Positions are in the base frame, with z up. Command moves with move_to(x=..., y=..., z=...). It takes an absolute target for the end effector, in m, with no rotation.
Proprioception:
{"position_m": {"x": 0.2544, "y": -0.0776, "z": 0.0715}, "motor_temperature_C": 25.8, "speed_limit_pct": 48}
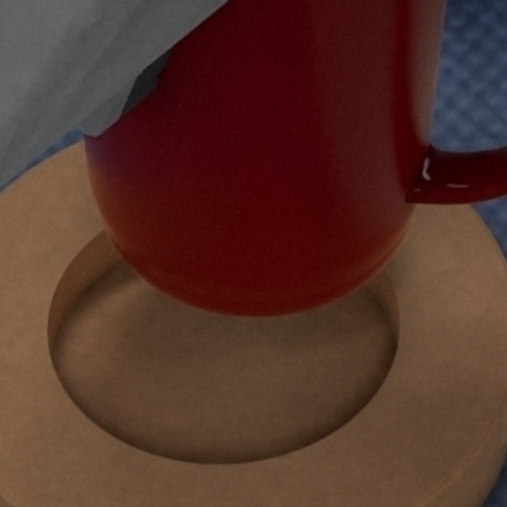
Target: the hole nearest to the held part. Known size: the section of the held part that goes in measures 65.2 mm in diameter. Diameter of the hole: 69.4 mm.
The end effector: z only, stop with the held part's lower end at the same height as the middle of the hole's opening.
move_to(x=0.2544, y=-0.0776, z=0.0543)
